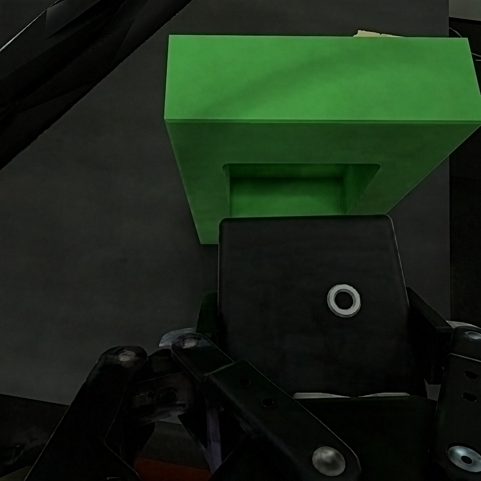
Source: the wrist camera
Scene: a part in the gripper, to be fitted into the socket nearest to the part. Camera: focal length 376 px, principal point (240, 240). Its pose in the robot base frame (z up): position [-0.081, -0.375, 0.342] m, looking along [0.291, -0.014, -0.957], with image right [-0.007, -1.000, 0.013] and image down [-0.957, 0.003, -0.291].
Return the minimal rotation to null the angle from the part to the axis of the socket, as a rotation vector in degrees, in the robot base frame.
[0, -8, -1]
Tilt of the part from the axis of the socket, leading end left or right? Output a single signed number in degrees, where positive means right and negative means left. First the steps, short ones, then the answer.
Leading end at (297, 246)
50 mm back along its center line: (307, 347)
If it were straight, that would be at (303, 349)
The difference has a component of 4.3 px right
At about 2.2 px/mm, that's 4.3 / 2.2 = 2.0 mm
Its rear end leans asin(2.0 / 50) = 2° that way, so its leading end points left
Final answer: -2
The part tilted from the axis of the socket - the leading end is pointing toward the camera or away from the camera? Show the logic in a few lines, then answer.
If it were straight, the part would be seen about 74° from end-on
It's seen about 67° from end-on
Its rear end leans 74 - 67 = 7° toward the camera, so its leading end points away from the camera
Final answer: away
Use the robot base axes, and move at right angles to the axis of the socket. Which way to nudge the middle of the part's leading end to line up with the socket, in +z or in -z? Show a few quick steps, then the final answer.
Move right ≈ -0.6 mm, along [0.00, -0.99, 0.17]
Move away from the camera ≈ 9.5 mm, along [0.00, -0.17, -0.99]
z: -0.6 × 0.17 + 9.5 × -0.99 = -9.5 mm
Final answer: -z
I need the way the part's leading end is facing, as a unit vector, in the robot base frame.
[0.99, 0.02, -0.13]
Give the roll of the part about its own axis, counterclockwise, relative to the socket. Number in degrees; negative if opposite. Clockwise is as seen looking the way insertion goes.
1
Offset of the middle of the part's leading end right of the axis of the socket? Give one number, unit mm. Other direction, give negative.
0.6
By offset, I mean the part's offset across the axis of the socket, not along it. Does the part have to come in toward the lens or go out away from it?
out
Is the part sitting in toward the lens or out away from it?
in
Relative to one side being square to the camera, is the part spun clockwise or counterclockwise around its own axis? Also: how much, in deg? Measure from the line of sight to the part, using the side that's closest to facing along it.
clockwise, 10°
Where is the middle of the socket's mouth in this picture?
(294, 195)
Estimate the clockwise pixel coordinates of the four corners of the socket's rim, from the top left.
(222, 163), (388, 163), (344, 218), (225, 218)
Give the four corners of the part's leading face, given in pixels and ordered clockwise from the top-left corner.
(221, 215), (396, 211), (352, 268), (227, 271)
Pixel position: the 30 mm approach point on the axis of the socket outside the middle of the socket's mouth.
(296, 247)
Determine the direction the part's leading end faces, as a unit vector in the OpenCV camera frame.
[-0.02, -0.91, 0.42]
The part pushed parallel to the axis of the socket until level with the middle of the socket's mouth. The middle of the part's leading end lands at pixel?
(294, 188)
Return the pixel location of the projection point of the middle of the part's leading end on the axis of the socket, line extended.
(297, 251)
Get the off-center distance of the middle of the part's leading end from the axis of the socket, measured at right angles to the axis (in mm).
9.5 mm
